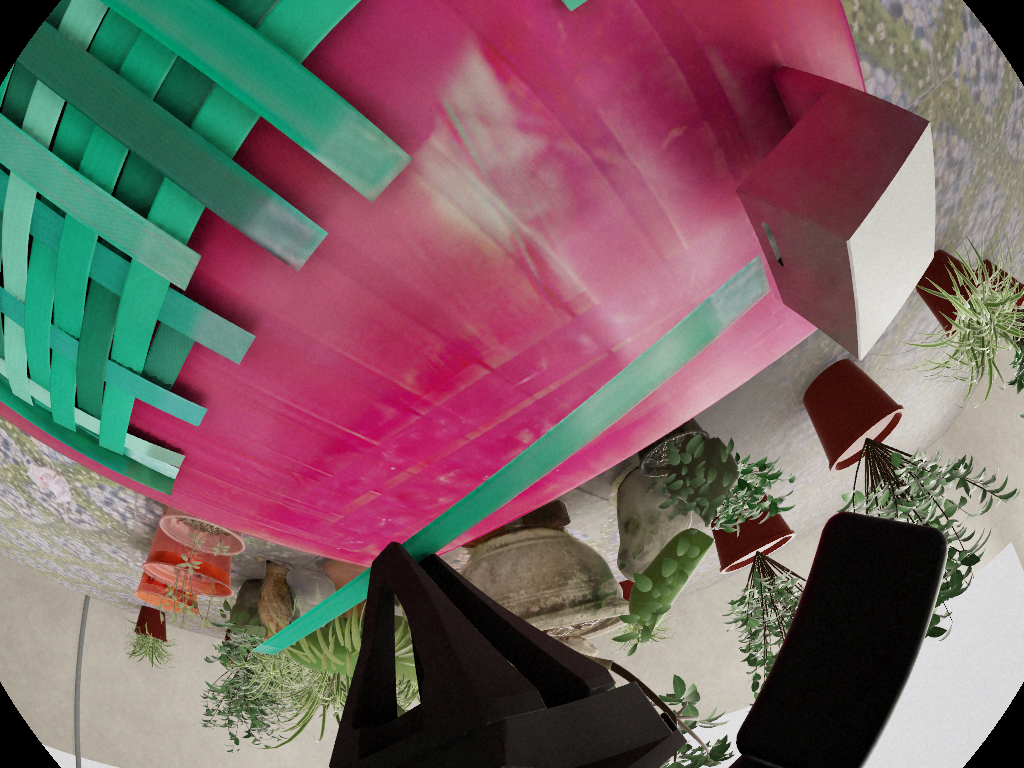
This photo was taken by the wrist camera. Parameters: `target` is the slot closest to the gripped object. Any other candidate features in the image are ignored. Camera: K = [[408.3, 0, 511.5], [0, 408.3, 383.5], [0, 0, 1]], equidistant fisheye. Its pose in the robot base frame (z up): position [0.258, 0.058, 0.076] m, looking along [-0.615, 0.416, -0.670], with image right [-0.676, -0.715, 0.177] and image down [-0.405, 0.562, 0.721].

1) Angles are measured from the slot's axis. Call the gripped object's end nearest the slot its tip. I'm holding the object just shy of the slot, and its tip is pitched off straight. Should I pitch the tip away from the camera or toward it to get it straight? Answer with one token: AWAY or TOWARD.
TOWARD
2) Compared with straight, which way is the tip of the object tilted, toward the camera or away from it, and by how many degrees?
Away from the camera, 2°
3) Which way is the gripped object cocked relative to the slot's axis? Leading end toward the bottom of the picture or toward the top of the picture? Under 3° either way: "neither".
down
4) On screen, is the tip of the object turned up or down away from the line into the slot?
down
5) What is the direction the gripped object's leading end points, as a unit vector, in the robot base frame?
[-0.07, -0.99, -0.15]
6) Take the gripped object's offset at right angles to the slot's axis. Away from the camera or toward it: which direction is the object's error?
Away from the camera.
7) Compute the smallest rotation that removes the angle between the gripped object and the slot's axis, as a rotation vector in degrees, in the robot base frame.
[3, -1, 4]
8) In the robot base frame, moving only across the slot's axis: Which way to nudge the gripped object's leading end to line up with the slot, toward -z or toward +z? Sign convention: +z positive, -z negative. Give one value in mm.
0
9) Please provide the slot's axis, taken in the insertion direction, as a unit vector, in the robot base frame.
[0.00, -0.98, -0.20]
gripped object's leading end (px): [765, 273]
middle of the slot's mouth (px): [774, 245]
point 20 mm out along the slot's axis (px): [728, 296]
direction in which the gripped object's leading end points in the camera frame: [0.72, -0.64, -0.26]
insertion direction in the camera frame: [0.67, -0.69, -0.28]
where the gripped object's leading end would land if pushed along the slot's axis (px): [778, 258]
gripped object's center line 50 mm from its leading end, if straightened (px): [642, 400]
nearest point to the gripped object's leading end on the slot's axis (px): [761, 261]
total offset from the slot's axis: 6 mm
